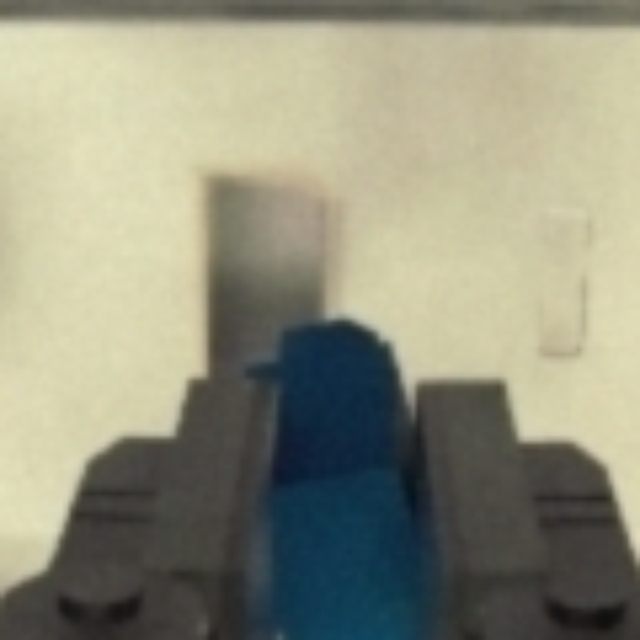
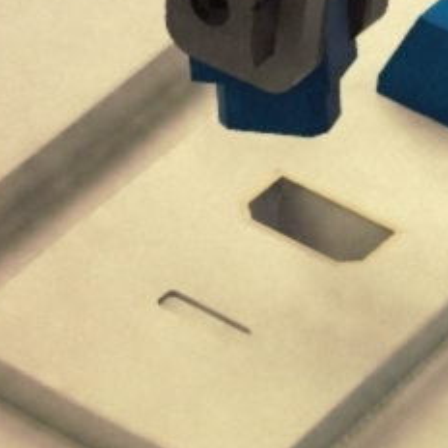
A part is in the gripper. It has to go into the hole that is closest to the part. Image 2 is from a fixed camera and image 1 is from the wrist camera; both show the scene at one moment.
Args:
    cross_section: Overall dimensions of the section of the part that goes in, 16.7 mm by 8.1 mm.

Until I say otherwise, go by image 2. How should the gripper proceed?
Tilt the part's back end 10.1° to the right and 9.8° nearer to the camera, pivoting on its leading end. Roll it 14.4° clockwise, as seen from its back end. Shift the part 7 mm to the right and 3 mm further from the camera. Then push it straight in.
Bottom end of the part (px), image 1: (348, 401)
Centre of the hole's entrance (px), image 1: (266, 279)
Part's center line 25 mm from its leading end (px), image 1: (348, 585)
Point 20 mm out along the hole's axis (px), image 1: (273, 348)
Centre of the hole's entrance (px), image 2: (317, 221)
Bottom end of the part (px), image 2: (277, 121)
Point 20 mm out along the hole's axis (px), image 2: (330, 114)
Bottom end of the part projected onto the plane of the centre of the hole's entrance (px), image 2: (265, 229)
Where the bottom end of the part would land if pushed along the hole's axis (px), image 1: (335, 329)
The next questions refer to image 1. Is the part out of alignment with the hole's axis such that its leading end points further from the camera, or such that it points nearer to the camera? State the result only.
Nearer
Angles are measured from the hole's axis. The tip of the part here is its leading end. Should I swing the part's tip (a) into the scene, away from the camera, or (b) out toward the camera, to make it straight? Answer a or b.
a
